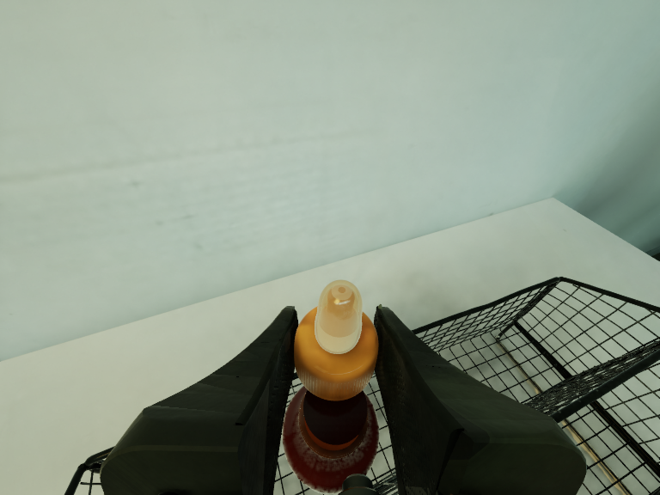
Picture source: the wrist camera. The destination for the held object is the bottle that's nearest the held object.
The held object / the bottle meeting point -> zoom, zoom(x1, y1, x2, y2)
zoom(150, 205, 440, 495)
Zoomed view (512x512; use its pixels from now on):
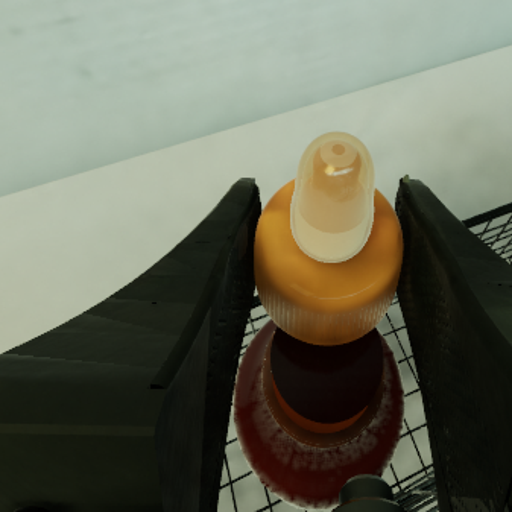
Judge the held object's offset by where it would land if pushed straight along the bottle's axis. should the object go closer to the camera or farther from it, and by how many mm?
closer to the camera, 16 mm
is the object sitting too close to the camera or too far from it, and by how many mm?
too far from the camera, 16 mm
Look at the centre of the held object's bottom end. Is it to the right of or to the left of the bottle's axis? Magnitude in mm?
2 mm left
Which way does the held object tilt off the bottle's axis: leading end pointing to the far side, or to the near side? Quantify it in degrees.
1 degree to the near side
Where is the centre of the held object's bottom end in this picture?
(325, 267)
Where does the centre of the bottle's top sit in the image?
(327, 353)
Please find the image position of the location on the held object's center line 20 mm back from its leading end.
(328, 226)
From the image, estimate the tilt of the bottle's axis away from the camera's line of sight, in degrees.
13
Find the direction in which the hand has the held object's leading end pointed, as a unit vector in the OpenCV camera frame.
[-0.02, 0.70, 0.71]
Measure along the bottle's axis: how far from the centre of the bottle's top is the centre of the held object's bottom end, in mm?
Can't tell exactly when looking along the axis: probably 4 to 16 mm. A side view would help.
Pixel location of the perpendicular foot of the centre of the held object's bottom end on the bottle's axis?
(328, 345)
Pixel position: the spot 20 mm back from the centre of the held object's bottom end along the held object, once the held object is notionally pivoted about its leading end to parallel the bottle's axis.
(329, 228)
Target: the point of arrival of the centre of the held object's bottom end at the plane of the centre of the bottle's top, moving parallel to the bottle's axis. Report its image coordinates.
(325, 277)
